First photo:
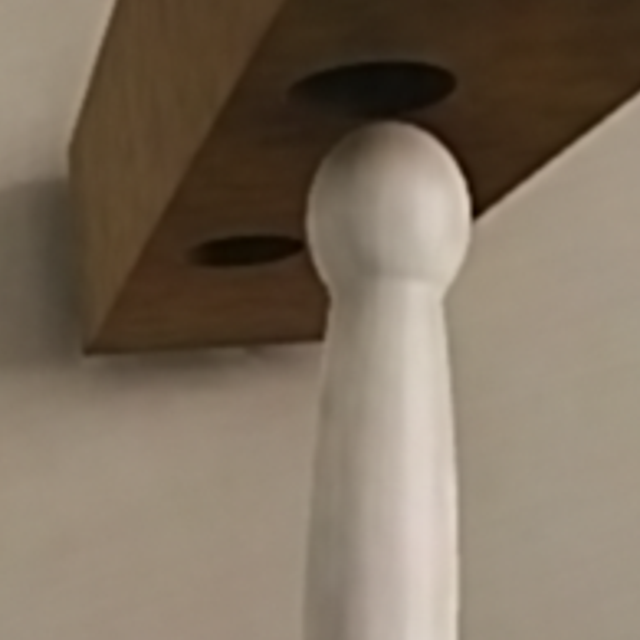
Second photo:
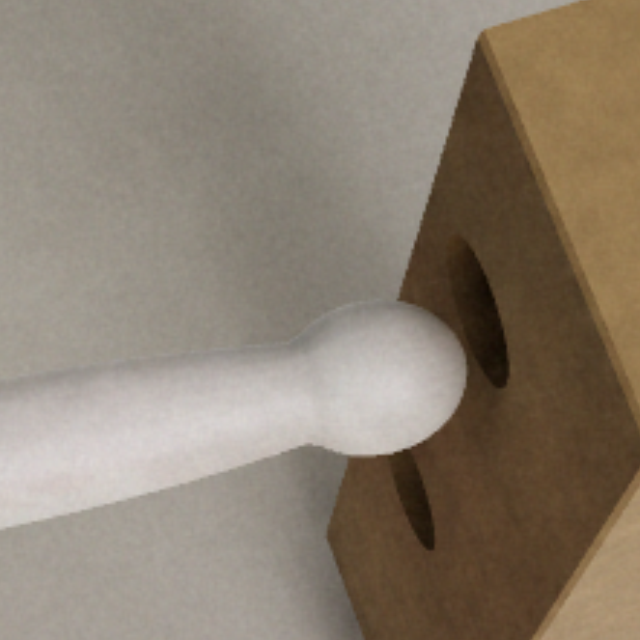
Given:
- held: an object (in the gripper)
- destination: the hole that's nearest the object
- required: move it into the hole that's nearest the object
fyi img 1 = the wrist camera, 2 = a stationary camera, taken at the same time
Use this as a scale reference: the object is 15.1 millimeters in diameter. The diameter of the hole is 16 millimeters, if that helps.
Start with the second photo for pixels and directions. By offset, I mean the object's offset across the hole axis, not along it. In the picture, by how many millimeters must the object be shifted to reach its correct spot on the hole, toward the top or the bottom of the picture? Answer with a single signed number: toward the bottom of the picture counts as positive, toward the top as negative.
-4.1 mm
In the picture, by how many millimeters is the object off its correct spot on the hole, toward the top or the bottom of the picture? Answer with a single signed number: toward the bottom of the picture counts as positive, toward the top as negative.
+4.1 mm
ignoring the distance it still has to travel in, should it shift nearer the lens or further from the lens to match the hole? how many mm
nearer the lens, 3.4 mm
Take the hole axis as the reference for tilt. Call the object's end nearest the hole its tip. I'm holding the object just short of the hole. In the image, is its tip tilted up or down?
Down
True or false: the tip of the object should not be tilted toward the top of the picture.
False
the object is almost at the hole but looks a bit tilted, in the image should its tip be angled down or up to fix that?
its tip should be angled up.
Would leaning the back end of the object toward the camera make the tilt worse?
No
